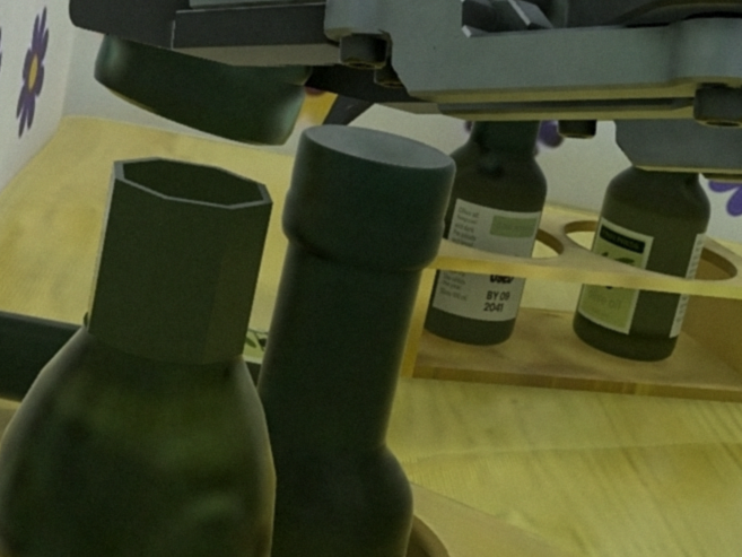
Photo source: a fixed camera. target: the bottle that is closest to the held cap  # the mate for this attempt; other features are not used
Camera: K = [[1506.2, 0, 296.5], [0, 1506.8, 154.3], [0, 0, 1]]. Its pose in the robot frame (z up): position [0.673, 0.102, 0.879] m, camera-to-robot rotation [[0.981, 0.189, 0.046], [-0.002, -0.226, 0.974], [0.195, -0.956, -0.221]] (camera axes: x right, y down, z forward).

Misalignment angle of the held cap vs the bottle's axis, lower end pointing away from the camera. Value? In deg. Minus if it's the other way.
-5

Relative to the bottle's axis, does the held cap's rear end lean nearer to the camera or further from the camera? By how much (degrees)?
5° further

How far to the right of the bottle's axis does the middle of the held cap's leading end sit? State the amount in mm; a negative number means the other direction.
-3

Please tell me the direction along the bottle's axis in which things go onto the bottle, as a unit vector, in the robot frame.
[0.00, 0.00, -1.00]

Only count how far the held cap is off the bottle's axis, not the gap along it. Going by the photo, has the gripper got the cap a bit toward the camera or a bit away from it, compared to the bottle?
A bit toward the camera, 3 mm.

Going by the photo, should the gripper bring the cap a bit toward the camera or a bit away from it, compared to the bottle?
A bit away from the camera, 3 mm.

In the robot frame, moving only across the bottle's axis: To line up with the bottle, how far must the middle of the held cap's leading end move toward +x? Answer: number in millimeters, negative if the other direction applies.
2

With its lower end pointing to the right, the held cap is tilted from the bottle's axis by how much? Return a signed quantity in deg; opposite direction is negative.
-9

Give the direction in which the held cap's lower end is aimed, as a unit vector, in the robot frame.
[-0.15, -0.09, -0.98]

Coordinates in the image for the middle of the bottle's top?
x=192, y=181

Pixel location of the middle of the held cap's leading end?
x=187, y=115

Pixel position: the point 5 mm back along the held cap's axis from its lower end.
x=198, y=84

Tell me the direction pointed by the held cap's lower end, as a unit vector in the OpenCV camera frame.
[-0.34, 0.93, 0.12]

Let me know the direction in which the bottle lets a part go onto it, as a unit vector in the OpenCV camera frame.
[-0.20, 0.96, 0.22]

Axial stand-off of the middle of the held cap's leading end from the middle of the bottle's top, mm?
11 mm

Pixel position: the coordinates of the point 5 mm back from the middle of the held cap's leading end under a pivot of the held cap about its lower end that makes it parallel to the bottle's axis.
x=193, y=83

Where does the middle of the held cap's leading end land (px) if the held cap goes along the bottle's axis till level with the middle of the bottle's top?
x=175, y=182
